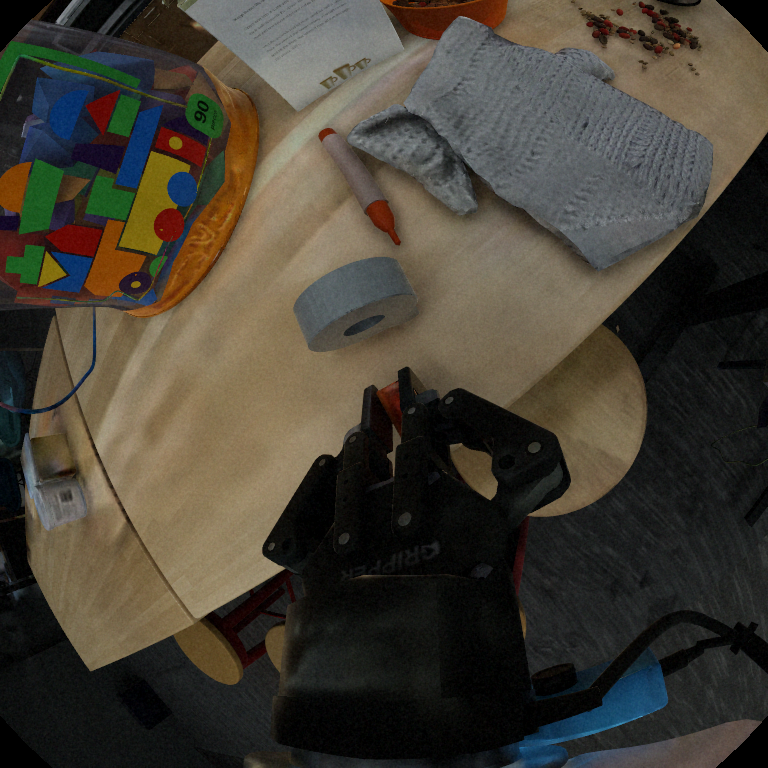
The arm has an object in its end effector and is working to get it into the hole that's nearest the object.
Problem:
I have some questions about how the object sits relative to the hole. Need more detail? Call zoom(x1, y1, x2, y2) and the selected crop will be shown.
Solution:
zoom(300, 260, 450, 410)
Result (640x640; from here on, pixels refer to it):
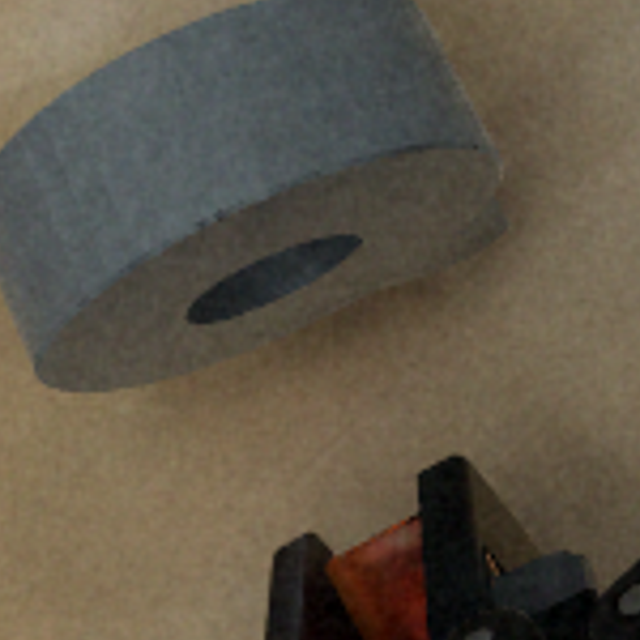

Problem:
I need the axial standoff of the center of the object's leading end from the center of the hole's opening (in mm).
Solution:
33.5 mm

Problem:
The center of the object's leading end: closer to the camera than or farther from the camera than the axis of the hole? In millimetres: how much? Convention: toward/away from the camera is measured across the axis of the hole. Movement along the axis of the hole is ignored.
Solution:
Farther, 14.1 mm

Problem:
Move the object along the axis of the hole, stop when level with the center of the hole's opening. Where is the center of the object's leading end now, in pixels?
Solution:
(285, 303)

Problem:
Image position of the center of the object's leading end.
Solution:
(389, 528)

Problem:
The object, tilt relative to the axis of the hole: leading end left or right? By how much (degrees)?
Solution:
Left, 3.1 degrees

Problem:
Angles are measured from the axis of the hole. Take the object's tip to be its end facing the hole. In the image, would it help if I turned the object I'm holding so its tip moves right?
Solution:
Yes

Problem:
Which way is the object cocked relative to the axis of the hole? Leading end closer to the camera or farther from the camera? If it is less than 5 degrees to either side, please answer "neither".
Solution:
Closer

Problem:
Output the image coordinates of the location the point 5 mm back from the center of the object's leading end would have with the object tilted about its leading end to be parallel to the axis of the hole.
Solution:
(405, 562)

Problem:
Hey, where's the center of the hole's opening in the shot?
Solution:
(274, 279)
